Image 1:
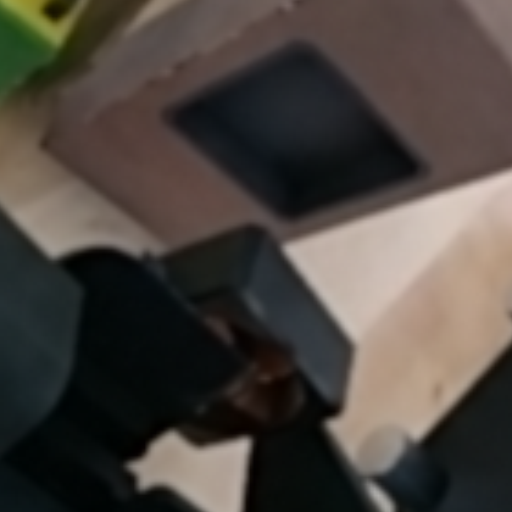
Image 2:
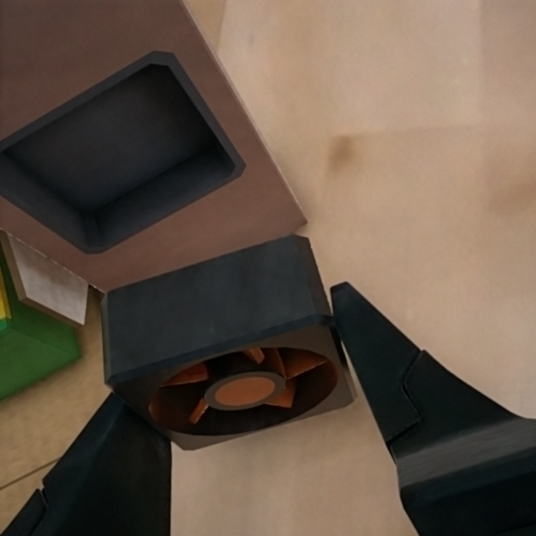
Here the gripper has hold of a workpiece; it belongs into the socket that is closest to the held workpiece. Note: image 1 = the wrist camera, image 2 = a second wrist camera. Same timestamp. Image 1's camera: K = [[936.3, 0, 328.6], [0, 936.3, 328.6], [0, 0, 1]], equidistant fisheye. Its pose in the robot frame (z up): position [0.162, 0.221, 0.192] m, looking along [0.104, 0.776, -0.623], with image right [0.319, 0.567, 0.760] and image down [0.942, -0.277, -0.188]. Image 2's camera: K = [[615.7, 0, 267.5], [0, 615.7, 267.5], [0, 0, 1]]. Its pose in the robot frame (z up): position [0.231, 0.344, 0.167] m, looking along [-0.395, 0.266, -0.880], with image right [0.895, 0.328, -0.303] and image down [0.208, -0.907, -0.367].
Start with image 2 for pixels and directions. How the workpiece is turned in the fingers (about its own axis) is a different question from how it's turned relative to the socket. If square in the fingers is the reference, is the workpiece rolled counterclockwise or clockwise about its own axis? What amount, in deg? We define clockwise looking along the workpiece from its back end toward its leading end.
10° clockwise
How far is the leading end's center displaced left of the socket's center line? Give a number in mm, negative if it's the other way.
-10.6
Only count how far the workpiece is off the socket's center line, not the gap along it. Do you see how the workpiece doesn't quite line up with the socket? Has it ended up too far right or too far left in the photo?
It's ended up too far right.
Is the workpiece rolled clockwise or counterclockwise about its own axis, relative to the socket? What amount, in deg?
7° clockwise
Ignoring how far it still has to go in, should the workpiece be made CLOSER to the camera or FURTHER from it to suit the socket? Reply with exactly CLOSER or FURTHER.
CLOSER
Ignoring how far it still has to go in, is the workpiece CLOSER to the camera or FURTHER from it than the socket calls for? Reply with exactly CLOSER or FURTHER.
FURTHER
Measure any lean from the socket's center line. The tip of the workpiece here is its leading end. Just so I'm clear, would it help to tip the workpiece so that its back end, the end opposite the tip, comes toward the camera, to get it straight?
No
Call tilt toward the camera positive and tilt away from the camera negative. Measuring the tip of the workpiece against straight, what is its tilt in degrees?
-7°
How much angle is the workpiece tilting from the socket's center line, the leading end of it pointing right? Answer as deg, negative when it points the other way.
+10
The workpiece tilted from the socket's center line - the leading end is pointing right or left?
right
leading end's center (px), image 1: (234, 310)
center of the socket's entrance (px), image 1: (293, 142)
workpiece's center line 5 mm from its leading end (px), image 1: (229, 327)
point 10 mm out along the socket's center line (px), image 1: (284, 175)
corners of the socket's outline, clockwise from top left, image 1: (164, 116), (304, 45), (425, 171), (285, 221)
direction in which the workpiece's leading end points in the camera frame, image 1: [0.16, -0.73, 0.67]
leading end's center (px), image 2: (229, 311)
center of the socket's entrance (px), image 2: (123, 168)
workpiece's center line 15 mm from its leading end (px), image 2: (241, 373)
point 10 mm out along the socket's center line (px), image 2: (135, 202)
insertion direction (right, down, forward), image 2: [-0.37, -0.80, 0.46]
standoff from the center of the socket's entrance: 38.1 mm
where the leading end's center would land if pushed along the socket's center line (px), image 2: (176, 181)
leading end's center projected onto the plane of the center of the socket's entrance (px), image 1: (274, 178)
